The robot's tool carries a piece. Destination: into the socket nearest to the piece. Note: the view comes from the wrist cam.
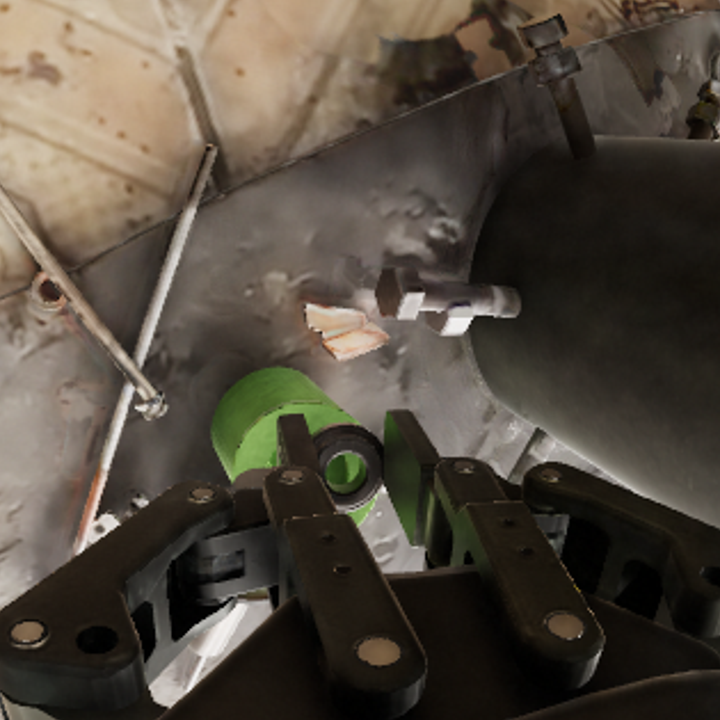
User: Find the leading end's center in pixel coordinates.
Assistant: (340, 465)
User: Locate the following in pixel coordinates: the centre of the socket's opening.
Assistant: (306, 476)
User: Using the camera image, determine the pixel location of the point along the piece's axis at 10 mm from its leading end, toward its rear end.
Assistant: (346, 473)
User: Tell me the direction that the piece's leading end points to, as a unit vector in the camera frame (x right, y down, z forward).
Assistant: [-0.02, -0.07, 1.00]
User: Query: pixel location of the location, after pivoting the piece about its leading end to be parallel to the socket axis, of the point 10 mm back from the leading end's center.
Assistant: (344, 471)
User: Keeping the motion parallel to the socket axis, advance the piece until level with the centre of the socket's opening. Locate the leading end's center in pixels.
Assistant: (334, 458)
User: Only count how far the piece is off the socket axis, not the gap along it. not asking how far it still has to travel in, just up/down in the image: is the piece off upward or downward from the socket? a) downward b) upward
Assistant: b
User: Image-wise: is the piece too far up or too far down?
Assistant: Too far up
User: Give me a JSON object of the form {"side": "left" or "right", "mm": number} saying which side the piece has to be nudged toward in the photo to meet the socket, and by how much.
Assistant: {"side": "left", "mm": 8.4}
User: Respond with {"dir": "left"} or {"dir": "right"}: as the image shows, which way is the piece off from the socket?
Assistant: {"dir": "right"}
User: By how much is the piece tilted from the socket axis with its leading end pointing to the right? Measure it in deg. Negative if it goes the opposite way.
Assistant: -3
